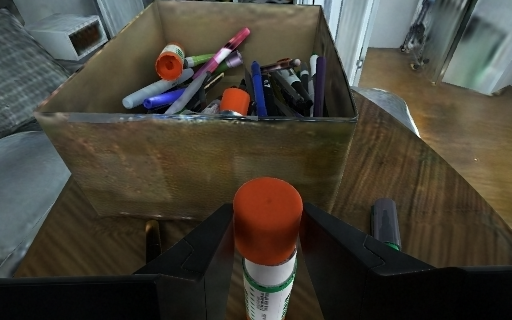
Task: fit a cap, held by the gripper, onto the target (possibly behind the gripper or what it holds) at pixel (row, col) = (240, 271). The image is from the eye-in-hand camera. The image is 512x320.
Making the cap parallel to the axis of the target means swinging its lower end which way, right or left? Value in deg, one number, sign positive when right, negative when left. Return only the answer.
+1

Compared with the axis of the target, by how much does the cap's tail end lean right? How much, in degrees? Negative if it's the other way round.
+1
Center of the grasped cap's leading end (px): [265, 236]
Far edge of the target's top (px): [272, 216]
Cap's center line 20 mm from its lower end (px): [267, 206]
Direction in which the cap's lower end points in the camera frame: [-0.02, 0.75, 0.67]
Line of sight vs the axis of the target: 29°
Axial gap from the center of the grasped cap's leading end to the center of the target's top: 3 mm
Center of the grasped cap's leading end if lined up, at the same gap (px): [271, 236]
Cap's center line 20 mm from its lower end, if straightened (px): [266, 208]
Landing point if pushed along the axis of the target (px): [265, 239]
